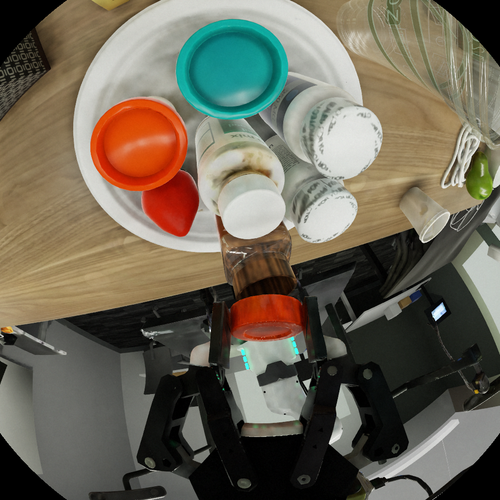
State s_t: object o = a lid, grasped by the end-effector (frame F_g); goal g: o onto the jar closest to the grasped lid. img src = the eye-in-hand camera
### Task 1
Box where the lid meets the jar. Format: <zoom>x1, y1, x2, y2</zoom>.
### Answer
<zoom>230, 260, 340, 370</zoom>
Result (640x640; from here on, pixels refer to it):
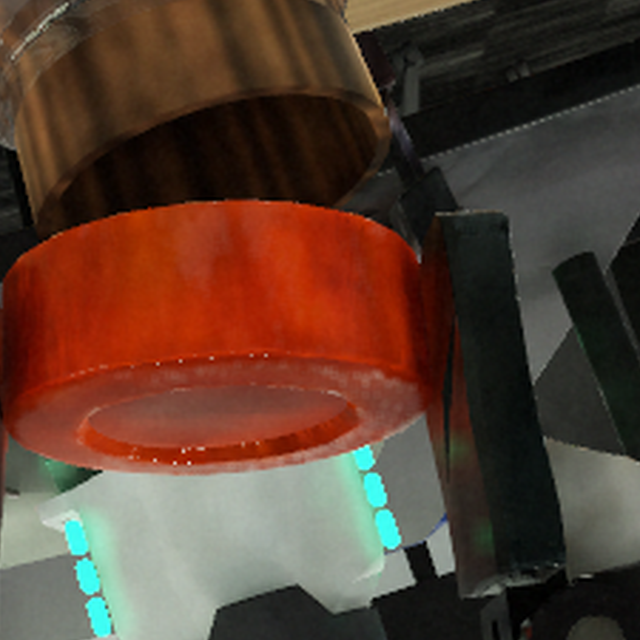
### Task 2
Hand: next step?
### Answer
Tilt the lid's tail end 13° to the right, pivoting on its leading end. Move the lid 0.39 cm to the right and 1.12 cm toward the viewer. Then slide it straight on.
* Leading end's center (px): (211, 290)
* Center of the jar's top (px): (218, 192)
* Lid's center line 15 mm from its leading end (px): (218, 425)
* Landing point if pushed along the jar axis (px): (196, 246)
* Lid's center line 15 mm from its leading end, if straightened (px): (252, 419)
